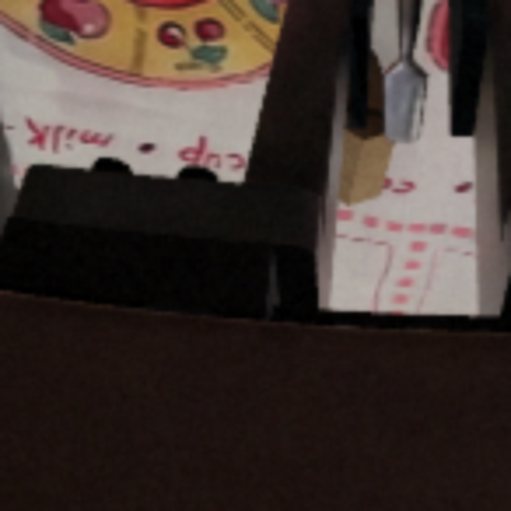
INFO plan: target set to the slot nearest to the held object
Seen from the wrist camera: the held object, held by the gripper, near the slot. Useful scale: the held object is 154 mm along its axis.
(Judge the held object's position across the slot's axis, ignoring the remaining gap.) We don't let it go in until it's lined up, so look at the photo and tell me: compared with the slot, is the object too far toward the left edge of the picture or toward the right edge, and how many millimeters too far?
Toward the right edge, 8 mm
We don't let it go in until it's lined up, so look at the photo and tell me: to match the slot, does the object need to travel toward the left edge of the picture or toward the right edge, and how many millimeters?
Toward the left edge, 8 mm
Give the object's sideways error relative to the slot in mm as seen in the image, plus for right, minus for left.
+8 mm
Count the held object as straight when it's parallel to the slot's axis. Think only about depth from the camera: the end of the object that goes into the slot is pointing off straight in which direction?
Away from the camera
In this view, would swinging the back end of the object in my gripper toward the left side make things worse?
Yes
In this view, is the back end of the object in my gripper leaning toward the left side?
Yes
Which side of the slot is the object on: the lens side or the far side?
the lens side
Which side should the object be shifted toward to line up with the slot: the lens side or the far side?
the far side
